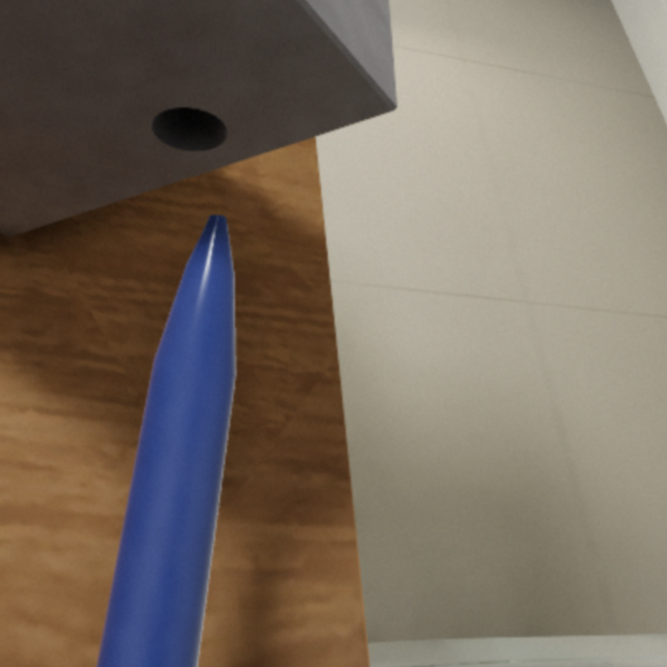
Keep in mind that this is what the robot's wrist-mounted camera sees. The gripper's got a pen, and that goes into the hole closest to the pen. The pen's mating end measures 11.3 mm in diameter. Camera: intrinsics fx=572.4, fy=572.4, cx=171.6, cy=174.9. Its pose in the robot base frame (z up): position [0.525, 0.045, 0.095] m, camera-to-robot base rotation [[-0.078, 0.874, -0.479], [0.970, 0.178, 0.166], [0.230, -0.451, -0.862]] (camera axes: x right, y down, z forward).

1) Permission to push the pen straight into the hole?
Not yet. Swing the pen's rear end 3 deg right and 13 deg closer to the camera, pivoting on its leading end. Move the pen 6.0 mm left and 2.6 mm farther from the camera. Then slide it straight in.
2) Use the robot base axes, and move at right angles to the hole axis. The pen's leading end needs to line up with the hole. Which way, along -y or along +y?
-y
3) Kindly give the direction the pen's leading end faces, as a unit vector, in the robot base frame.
[-0.97, 0.05, 0.23]
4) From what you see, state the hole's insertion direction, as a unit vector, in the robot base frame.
[-1.00, 0.05, 0.00]
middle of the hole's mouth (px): (189,130)
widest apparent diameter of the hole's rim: 77 px
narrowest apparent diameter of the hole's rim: 43 px
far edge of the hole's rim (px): (188,150)
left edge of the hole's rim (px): (151,126)
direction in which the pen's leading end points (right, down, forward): [0.18, -0.94, 0.28]
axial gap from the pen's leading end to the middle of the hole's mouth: 16.0 mm
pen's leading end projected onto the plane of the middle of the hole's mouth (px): (227,125)
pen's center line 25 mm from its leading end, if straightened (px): (200,399)
